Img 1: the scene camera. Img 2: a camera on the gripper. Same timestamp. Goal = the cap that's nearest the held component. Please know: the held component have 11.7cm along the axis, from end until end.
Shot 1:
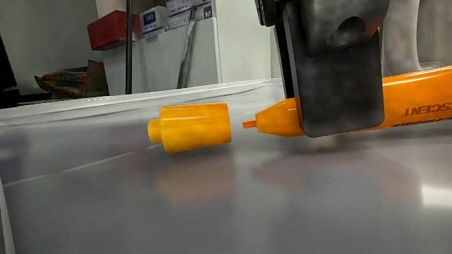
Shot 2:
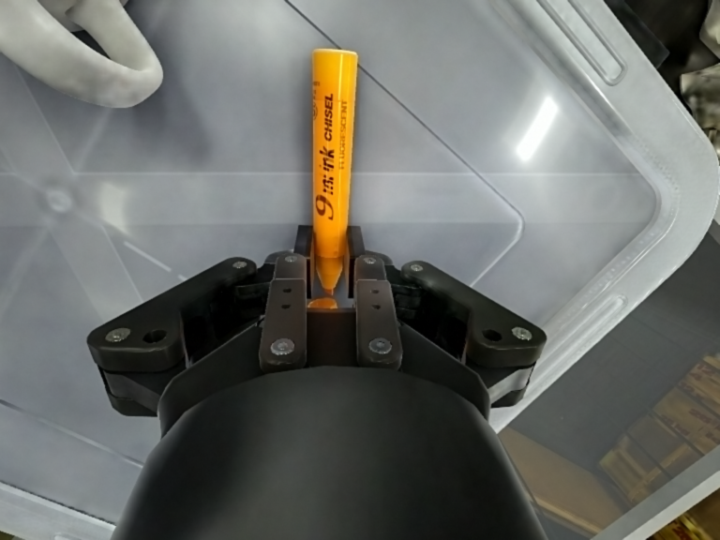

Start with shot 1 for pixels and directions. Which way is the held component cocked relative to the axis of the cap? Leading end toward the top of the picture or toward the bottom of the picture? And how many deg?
down, 2°

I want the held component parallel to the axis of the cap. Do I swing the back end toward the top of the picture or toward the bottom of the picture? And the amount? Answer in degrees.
down, 2°

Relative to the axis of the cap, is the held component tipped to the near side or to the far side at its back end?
near side

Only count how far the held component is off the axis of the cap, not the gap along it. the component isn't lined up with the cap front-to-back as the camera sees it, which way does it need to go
back, away from the camera

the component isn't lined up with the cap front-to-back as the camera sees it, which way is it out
forward, toward the camera

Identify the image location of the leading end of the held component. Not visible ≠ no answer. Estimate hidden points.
(243, 125)

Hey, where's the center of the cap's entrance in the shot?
(228, 122)

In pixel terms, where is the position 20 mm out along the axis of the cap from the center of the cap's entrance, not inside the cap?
(277, 116)

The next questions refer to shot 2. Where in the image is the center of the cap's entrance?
(321, 304)

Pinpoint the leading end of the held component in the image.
(329, 294)

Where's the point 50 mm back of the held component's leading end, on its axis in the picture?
(332, 207)

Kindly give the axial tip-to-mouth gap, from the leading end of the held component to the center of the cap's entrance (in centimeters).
0.49 cm

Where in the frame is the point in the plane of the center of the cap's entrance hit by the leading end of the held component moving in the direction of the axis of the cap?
(331, 302)

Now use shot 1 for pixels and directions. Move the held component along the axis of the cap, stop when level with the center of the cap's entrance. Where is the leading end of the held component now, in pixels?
(230, 126)
